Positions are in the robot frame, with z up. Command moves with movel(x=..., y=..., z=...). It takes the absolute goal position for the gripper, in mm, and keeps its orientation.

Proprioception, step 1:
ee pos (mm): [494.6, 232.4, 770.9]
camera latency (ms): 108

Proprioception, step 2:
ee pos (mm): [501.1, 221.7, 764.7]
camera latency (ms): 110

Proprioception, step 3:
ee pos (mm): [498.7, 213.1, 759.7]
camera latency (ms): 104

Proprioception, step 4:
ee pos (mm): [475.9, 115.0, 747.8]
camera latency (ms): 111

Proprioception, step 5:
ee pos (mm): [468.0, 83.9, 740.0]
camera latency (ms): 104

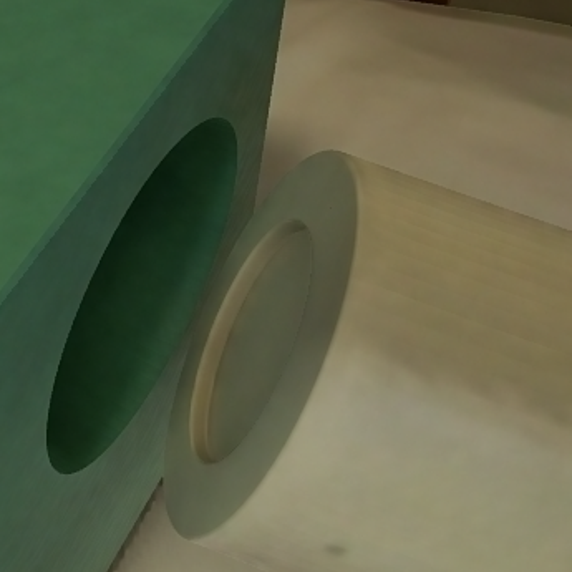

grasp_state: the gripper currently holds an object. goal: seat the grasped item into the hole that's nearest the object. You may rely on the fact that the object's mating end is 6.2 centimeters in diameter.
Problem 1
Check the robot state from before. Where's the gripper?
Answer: [468.0, 83.9, 740.0]
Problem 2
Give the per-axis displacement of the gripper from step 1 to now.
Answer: [-26.6, -148.5, -30.9]
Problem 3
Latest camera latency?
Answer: 104 ms
